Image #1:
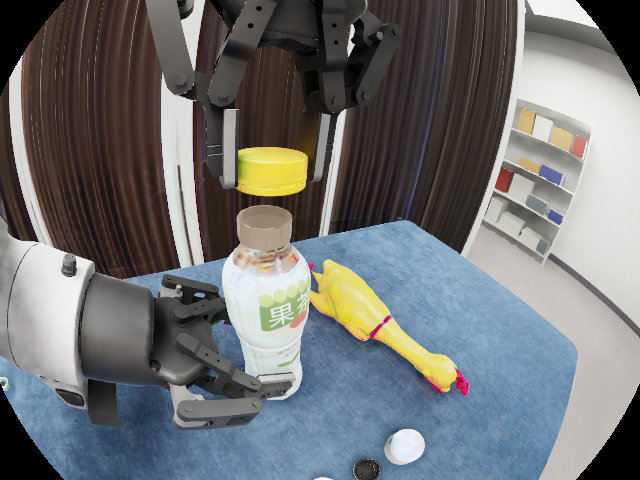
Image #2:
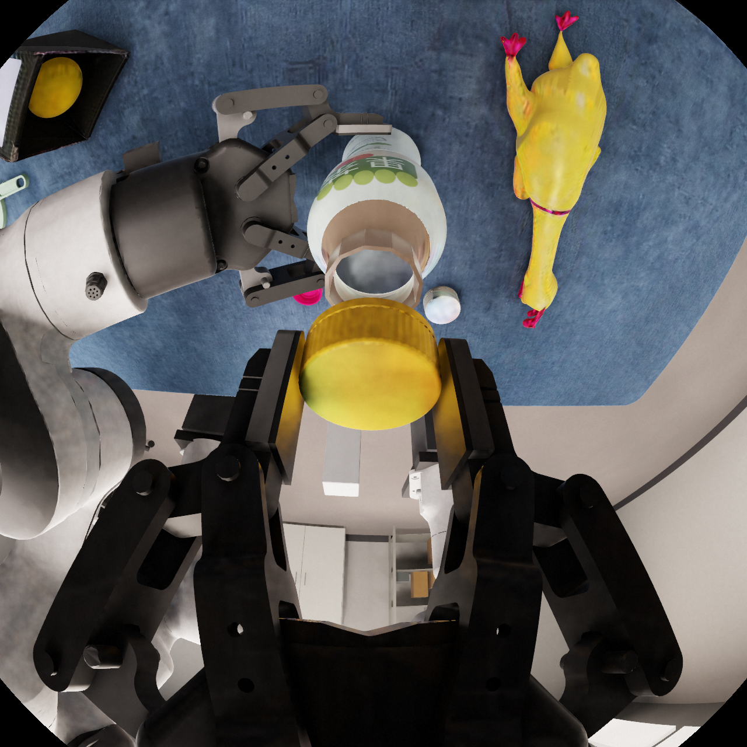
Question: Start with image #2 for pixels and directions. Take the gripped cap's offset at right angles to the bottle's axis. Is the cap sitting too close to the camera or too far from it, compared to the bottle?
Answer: Too far

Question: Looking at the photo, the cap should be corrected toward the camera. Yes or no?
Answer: Yes
